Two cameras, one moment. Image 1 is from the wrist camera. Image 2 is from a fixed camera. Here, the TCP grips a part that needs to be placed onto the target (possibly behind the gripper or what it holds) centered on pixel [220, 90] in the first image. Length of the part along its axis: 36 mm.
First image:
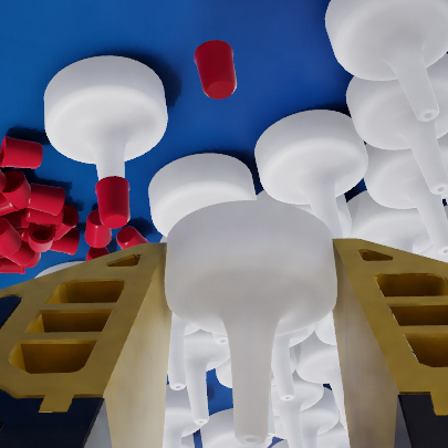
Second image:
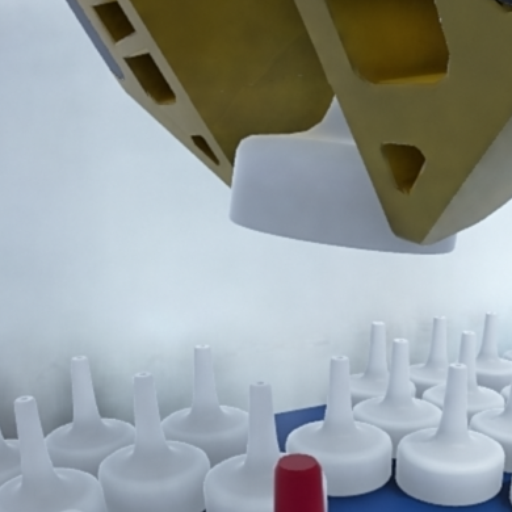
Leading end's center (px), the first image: [250, 246]
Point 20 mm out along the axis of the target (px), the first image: [236, 167]
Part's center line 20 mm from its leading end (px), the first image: [251, 347]
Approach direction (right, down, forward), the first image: [-0.13, -0.73, 0.67]
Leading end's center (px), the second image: [342, 229]
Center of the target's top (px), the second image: [297, 461]
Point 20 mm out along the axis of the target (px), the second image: [295, 325]
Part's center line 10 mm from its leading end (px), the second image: [353, 159]
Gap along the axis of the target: 33 mm
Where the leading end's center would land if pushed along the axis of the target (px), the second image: [338, 446]
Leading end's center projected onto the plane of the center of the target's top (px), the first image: [223, 114]

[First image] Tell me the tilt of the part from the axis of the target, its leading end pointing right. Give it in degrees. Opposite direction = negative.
10

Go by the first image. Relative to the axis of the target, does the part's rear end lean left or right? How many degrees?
10° left

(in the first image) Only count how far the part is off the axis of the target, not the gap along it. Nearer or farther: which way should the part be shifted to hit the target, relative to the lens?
Nearer

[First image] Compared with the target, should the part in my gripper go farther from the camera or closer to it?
It should go closer to the camera.

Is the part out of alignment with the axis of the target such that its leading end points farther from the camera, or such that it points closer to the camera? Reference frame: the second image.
Farther
